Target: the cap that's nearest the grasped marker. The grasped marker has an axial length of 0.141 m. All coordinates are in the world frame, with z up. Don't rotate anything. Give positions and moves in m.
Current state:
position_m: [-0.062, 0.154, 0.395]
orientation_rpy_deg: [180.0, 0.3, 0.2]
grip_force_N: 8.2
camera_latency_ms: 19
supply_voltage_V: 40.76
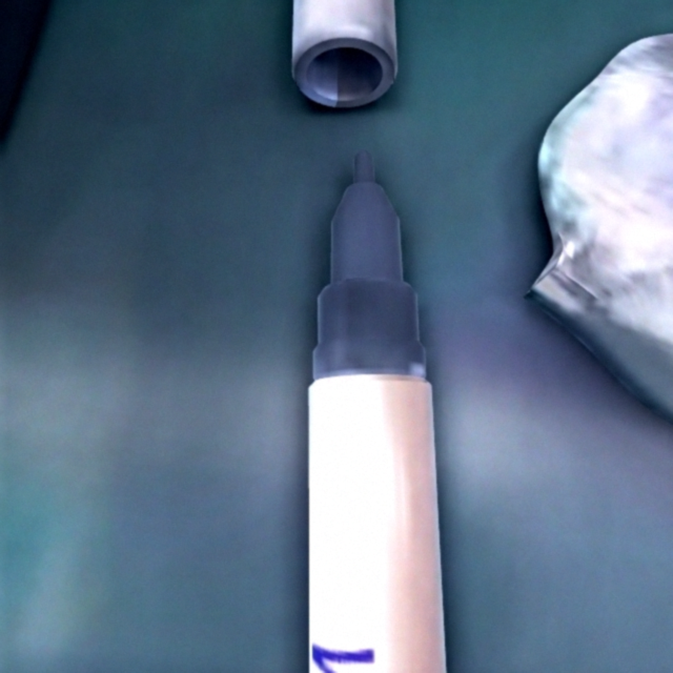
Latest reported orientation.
[180.0, 0.3, 0.2]
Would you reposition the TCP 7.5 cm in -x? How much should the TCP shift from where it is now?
[-0.075, 0.000, 0.000]
